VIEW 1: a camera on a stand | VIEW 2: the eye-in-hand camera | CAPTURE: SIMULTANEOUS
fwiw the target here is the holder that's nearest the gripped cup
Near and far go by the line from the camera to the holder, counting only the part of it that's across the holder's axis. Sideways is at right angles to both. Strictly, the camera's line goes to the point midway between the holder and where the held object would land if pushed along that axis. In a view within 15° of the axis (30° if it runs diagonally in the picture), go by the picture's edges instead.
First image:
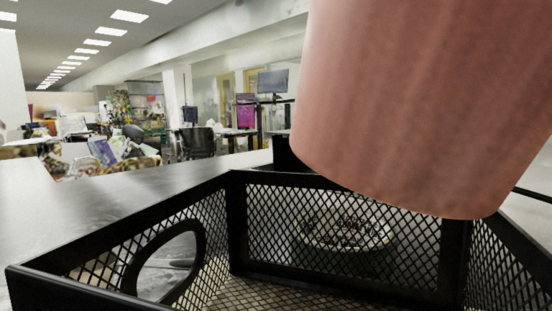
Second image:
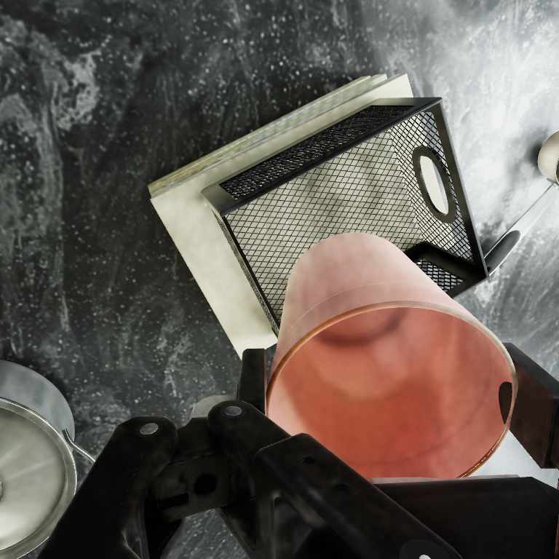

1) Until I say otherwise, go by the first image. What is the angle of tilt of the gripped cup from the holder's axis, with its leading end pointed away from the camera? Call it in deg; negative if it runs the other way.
3
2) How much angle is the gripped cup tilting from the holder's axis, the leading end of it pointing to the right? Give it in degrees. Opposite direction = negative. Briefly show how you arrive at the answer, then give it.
Leading end at (379, 171)
30 mm back along its center line: (417, 68)
If it were straight, that would be at (383, 66)
The difference has a component of 33.0 px to the right
At about 3.96 px/mm, that's 33.0 / 3.96 = 8.3 mm
Its tail end leans asin(8.3 / 30) = 16° that way, so its leading end points to the left
Answer: -16
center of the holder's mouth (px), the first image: (309, 213)
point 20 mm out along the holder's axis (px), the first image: (309, 149)
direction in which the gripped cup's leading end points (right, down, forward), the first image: [-0.23, 0.93, 0.29]
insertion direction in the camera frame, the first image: [0.02, 0.98, 0.18]
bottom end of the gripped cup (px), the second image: (349, 290)
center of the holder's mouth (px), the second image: (369, 249)
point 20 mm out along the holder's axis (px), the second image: (390, 262)
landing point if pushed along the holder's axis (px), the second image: (338, 281)
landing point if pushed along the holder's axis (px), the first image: (377, 212)
